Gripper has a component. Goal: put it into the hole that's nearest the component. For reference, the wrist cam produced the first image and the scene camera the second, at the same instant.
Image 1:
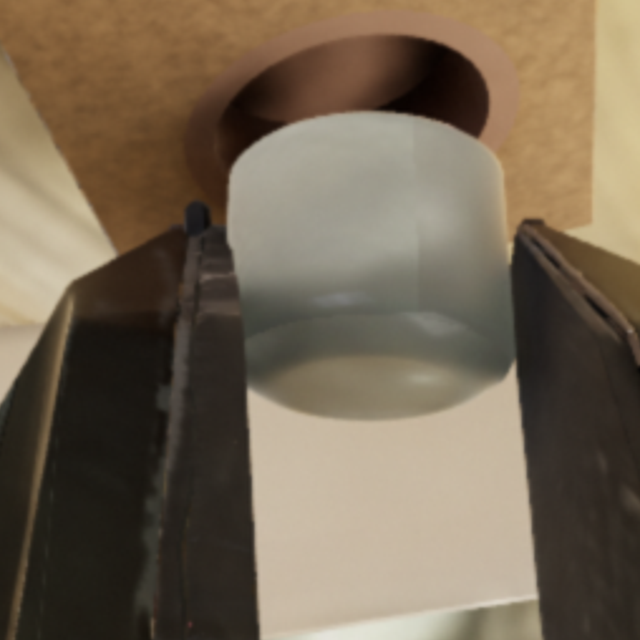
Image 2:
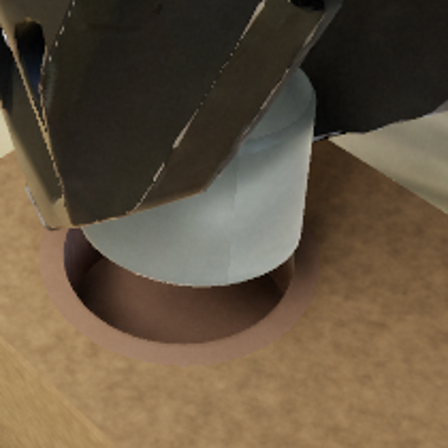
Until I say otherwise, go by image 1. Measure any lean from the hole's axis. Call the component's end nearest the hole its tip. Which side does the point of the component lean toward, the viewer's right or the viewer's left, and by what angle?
The viewer's right, 11°

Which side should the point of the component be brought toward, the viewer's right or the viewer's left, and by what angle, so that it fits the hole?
The viewer's left, 11°

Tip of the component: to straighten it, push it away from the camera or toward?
Away

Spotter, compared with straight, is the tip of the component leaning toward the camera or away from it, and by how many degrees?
Toward the camera, 6°

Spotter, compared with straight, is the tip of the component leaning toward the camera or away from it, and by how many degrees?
Toward the camera, 6°

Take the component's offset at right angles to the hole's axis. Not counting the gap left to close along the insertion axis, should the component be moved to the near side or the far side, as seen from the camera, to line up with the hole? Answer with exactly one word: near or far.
far

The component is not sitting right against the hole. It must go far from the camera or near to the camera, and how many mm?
Far from the camera, by 2 mm.
